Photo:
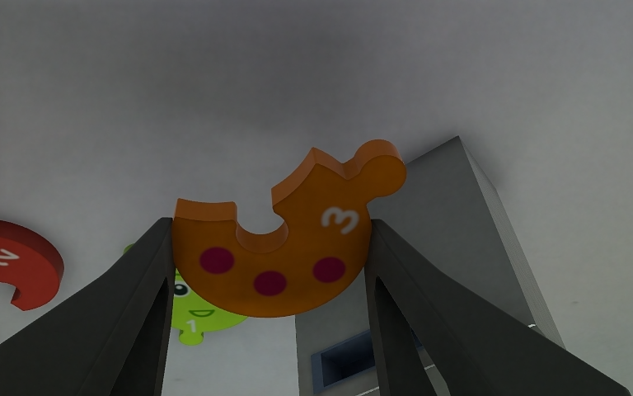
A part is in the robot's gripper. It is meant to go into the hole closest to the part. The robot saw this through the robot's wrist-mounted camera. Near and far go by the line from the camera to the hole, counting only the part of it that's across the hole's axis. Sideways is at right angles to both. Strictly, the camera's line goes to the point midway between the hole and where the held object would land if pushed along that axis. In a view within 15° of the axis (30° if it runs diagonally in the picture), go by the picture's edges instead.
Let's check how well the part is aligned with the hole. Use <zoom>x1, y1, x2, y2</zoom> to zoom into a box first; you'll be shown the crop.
<zoom>130, 26, 500, 396</zoom>
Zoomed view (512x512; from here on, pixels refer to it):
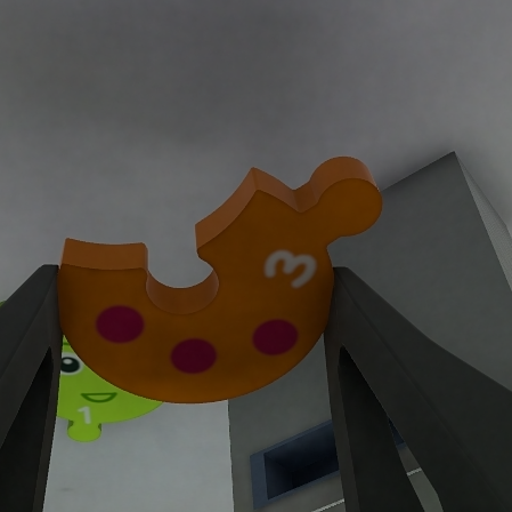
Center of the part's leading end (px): [266, 370]
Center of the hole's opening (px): [350, 439]
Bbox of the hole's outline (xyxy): [263, 375, 451, 500]
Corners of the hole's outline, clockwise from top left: [263, 453], [437, 375], [451, 422], [267, 500]
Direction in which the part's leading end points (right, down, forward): [0.52, 0.69, 0.51]
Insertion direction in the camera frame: [0.58, 0.56, 0.59]
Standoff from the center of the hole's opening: 30.7 mm
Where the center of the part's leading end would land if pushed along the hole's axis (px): [346, 435]
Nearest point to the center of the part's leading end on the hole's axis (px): [270, 374]
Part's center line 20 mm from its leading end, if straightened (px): [203, 319]
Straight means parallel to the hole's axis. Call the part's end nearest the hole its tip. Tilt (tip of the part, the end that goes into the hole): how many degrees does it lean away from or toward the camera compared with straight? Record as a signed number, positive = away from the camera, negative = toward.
-4°
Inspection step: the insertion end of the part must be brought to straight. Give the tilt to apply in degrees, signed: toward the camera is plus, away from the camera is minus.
-4°
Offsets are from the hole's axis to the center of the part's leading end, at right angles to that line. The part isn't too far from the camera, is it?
Yes, it is.
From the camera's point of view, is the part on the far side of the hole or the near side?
The far side
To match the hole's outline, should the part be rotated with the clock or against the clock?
with
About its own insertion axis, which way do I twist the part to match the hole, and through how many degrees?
Clockwise, through 8 degrees.
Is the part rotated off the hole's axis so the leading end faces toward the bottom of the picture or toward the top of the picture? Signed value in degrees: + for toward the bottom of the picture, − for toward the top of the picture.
9
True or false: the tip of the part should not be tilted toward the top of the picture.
False
